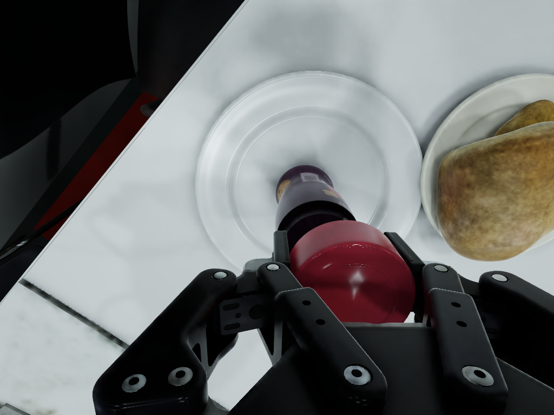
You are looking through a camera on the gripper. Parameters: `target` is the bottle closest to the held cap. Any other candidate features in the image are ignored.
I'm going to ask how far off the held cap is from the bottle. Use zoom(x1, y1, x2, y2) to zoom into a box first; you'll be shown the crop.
zoom(200, 130, 420, 350)
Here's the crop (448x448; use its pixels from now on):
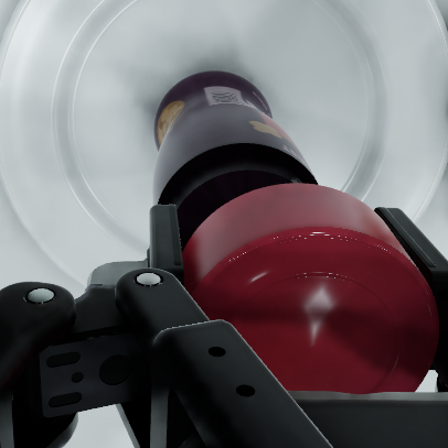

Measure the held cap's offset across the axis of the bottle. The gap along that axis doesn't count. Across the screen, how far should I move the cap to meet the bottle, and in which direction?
6 mm to the left

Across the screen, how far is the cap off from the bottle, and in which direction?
6 mm to the right

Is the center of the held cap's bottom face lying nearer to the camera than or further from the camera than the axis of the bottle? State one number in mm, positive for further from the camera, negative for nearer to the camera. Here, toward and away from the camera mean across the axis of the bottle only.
-5

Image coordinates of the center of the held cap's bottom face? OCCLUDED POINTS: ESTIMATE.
[288, 286]

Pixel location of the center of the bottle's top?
[245, 242]

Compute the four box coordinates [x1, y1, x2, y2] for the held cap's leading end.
[174, 182, 401, 379]

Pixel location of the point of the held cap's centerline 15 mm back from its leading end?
[301, 326]

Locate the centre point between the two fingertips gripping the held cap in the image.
[270, 237]

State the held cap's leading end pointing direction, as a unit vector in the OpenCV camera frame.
[0.00, -0.36, 0.93]

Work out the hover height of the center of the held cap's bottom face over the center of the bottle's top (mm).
34

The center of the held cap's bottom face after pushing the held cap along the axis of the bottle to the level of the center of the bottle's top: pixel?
[263, 221]
